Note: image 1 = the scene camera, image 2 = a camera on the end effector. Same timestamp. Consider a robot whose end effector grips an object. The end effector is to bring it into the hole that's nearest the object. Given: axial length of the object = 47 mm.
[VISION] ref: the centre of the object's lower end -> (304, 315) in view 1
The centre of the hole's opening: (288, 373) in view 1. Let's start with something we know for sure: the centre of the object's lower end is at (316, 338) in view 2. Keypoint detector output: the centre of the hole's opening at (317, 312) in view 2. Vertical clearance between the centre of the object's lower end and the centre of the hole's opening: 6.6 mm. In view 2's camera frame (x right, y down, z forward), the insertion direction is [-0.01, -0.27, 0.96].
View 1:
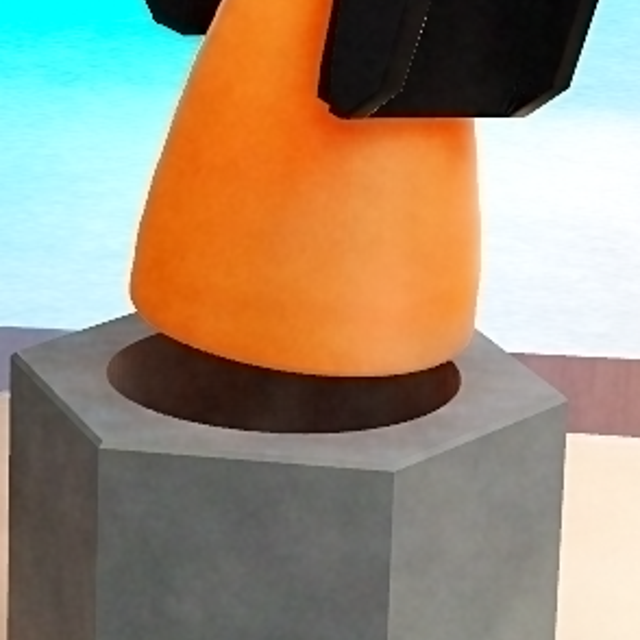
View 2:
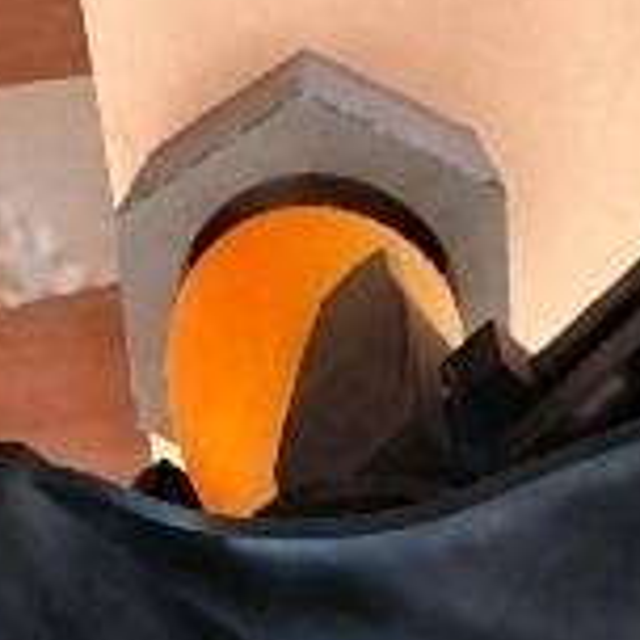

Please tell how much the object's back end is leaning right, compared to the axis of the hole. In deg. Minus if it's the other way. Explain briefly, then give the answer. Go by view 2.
Leading end at (316, 338)
10 mm back along its center line: (314, 372)
If it were straight, that would be at (316, 364)
The difference has a component of 1.6 px left
At about 8.27 px/mm, that's 1.6 / 8.27 = 0.2 mm
Its back end leans asin(0.2 / 10) = 1° that way, so its leading end points right
=> -1

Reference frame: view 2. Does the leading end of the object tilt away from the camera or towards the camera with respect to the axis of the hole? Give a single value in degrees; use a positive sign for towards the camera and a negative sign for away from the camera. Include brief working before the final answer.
Leading end at (316, 338)
10 mm back along its center line: (314, 372)
If it were straight, that would be at (316, 364)
The difference has a component of 7.5 px away from the camera
At about 7.81 px/mm, that's 7.5 / 7.81 = 1.0 mm
Its back end leans asin(1.0 / 10) = 6° that way, so its leading end points towards the camera
=> 6

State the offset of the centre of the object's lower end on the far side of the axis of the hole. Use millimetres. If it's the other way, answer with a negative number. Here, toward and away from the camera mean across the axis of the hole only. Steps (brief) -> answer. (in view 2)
View 2: leading end at (316, 338), hole at (317, 312)
View 1: leading end at (304, 315), hole at (288, 373)
Let g be the gap along the axis, d the offset away from view 2's camera, and s the offset to the right in view 2
s ≈ -0.1 mm
In view 2 it looks 3.4 mm out along the axis: 0.3 g + 0.95 d = 3.4
In view 1 it looks 6.1 mm out along the axis: 0.95 g - 0.07 d + 0.31 s = 6.1
Solving: g = 6.6 mm, d = 1.5 mm
=> 1.5

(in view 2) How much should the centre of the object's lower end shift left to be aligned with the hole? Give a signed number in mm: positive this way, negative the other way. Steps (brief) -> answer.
Leading end at (316, 338), hole at (317, 312)
Gap along the axis ≈ 6.6 mm
Pushed straight in, it lands at (316, 323)
Its miss has a component of 0.9 px left
Scale that way ≈ 7.61 px/mm
Offset = 0.9 / 7.61 = 0.1 mm
=> -0.1
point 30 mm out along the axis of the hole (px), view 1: (297, 95)
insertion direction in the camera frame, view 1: [-0.06, 0.95, 0.30]
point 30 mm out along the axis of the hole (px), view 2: (317, 392)
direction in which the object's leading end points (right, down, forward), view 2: [0.01, -0.36, 0.93]
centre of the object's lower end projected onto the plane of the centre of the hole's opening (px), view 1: (302, 374)

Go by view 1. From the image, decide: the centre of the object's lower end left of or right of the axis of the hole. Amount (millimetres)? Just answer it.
1.4 mm right

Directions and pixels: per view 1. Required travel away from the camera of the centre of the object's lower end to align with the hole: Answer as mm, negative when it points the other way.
0.5
